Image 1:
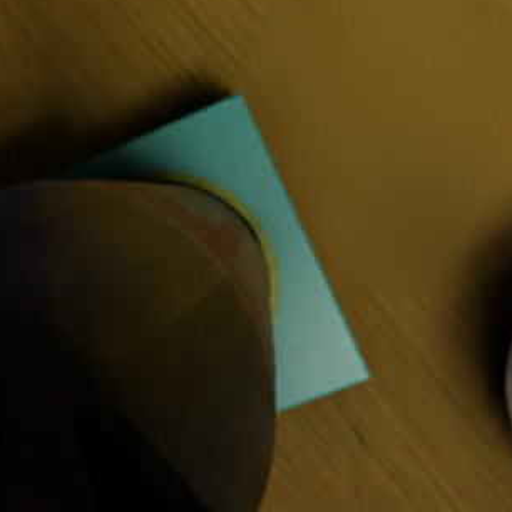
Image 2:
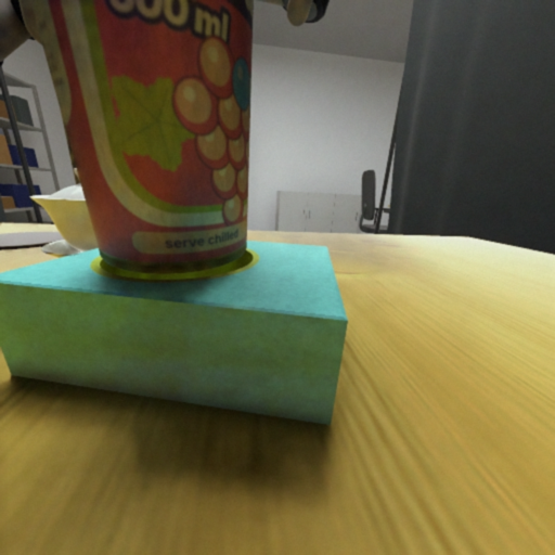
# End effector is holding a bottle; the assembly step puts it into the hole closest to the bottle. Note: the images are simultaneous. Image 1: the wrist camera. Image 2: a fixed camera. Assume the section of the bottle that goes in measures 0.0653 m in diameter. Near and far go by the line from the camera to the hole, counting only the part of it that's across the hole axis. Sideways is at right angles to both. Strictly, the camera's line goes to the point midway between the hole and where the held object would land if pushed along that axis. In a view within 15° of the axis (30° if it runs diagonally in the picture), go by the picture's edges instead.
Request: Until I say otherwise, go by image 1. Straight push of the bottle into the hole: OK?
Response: Not yet. Tilt the bottle's rear end 5° right and 5° down in the image, pivoting on its leading end. Then guide it straight in.
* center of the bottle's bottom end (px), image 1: (167, 283)
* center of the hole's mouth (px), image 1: (165, 283)
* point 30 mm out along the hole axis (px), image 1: (160, 305)
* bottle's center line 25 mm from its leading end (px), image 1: (156, 294)
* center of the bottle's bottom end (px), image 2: (180, 246)
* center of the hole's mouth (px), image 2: (184, 256)
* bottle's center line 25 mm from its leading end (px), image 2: (174, 192)
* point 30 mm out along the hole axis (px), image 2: (178, 192)
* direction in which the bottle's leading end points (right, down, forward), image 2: [-0.07, 0.89, 0.44]
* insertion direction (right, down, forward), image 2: [-0.05, 0.94, 0.33]
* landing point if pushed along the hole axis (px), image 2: (181, 256)
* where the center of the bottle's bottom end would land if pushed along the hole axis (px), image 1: (167, 280)
